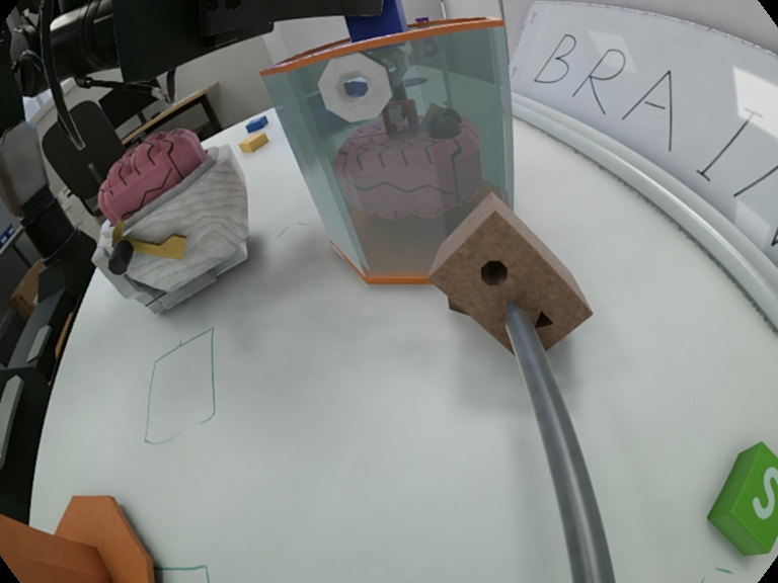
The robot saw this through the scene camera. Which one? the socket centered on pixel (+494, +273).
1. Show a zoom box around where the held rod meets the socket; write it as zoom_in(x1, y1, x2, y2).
zoom_in(430, 240, 600, 410)
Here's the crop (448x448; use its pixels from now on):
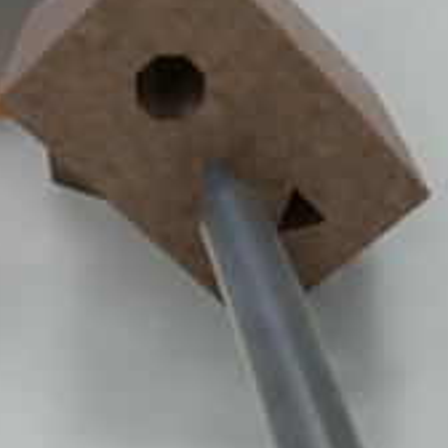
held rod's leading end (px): [212, 170]
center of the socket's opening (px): [170, 88]
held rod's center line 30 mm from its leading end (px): [302, 405]
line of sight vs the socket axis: 23 degrees
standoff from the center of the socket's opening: 1 mm
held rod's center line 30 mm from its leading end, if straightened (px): [230, 371]
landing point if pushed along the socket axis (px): [212, 167]
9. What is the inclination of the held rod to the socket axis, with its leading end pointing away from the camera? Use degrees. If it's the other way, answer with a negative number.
-10
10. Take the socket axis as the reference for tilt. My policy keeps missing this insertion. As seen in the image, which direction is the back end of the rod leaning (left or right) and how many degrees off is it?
Right, 11 degrees
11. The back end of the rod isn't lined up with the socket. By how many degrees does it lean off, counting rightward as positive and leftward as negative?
+11°
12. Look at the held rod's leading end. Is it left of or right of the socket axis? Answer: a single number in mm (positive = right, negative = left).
4
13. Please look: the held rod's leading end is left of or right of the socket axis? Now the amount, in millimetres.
right, 4 mm
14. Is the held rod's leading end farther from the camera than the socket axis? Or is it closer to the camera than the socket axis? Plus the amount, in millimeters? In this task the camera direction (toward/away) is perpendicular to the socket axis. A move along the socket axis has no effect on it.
farther, 9 mm
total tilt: 15 degrees
